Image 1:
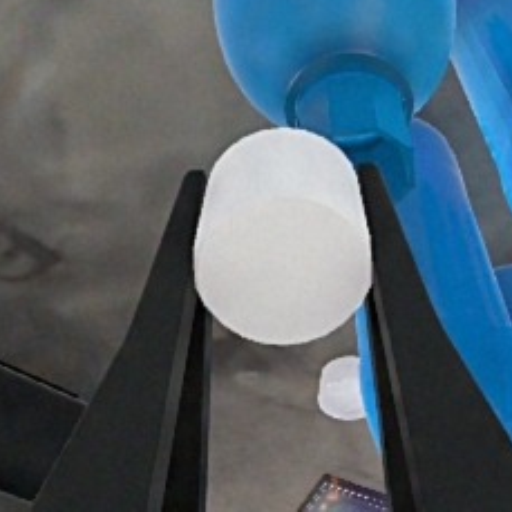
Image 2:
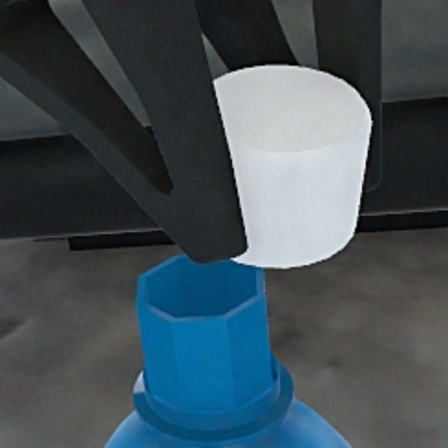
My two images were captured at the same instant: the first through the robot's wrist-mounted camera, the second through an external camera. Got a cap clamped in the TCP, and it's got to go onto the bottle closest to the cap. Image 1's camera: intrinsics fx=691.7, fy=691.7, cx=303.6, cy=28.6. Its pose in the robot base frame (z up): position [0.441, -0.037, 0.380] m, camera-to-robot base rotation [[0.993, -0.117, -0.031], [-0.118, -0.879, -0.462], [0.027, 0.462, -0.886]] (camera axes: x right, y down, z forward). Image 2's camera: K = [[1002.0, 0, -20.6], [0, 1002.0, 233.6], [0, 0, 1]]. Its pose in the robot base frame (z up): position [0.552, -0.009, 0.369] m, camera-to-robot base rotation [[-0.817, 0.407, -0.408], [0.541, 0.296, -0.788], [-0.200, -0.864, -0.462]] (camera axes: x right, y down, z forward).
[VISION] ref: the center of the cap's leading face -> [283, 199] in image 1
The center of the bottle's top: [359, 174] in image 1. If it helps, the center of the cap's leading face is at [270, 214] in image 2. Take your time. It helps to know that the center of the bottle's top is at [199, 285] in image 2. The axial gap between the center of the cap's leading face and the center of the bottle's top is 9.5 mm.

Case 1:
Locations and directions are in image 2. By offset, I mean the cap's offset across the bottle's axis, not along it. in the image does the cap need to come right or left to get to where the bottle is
left
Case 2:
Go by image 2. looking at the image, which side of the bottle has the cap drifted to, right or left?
right
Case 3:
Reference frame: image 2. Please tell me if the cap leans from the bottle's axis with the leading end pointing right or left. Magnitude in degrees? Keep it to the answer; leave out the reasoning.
left, 7°
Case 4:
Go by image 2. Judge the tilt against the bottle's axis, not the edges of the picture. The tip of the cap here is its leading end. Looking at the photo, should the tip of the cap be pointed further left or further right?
It should be pointed further right.
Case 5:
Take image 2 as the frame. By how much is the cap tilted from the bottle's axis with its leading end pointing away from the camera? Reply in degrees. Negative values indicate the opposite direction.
+10
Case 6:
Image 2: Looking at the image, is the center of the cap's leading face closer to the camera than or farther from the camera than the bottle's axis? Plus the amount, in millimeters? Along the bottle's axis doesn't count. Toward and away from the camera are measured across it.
farther, 7.9 mm
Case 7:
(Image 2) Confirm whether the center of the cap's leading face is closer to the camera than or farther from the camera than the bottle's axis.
farther
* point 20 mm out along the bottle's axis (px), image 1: [369, 244]
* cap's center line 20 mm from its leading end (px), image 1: [283, 258]
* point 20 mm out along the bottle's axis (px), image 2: [188, 192]
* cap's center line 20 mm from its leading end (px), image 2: [277, 125]
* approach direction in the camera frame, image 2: [0.20, 0.86, 0.46]
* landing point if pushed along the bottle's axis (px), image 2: [273, 257]
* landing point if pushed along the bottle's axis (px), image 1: [283, 168]
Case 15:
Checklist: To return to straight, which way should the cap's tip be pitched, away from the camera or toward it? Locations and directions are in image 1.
The tip should be pitched 12° toward the camera.
